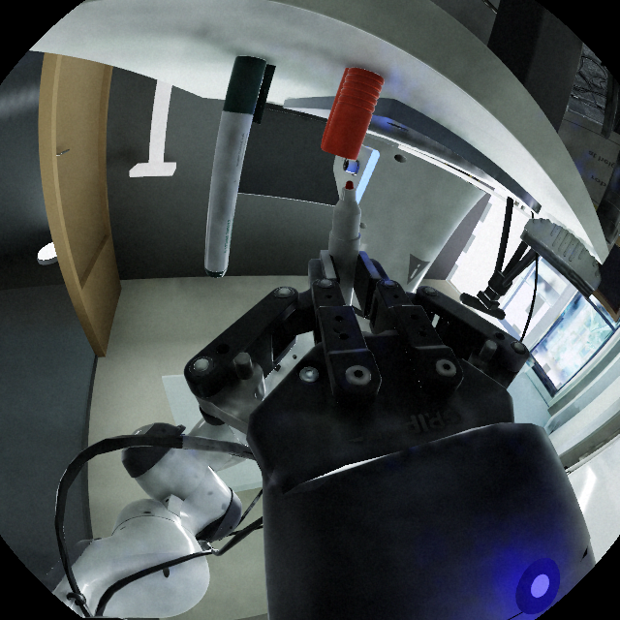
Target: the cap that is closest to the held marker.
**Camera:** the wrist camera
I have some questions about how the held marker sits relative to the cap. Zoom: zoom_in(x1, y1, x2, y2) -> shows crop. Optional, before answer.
zoom_in(300, 130, 420, 250)
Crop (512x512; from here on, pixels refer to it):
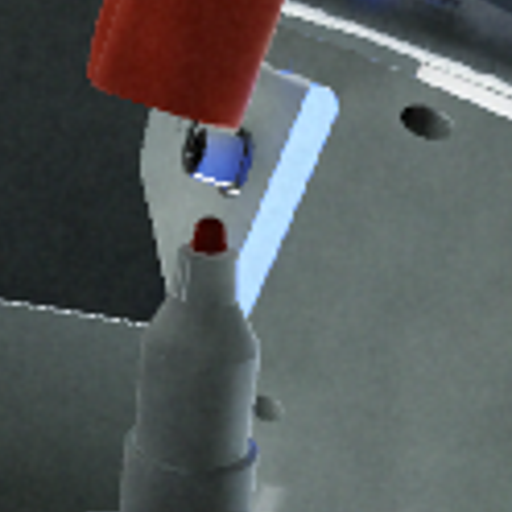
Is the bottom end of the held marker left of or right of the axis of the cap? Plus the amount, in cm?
Right, 0.87 cm
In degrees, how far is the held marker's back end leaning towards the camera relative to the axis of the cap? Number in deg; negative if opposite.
-5
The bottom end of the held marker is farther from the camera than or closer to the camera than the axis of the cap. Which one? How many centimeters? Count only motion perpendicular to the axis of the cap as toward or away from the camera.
Unclear from this view: probably between 0.50 cm closer and 1.60 cm farther. A closer look or another angle would help.
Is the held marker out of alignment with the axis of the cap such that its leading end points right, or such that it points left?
Left
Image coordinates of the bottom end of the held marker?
(211, 217)
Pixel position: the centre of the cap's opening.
(165, 104)
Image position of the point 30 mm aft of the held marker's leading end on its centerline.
(191, 442)
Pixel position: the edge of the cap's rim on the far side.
(169, 100)
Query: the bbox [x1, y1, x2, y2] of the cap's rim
[100, 85, 230, 125]
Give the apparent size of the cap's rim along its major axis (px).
135 px
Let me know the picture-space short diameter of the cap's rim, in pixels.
11 px
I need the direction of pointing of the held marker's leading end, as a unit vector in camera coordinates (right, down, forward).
[0.01, -0.72, -0.69]
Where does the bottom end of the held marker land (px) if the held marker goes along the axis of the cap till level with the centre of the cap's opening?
(242, 125)
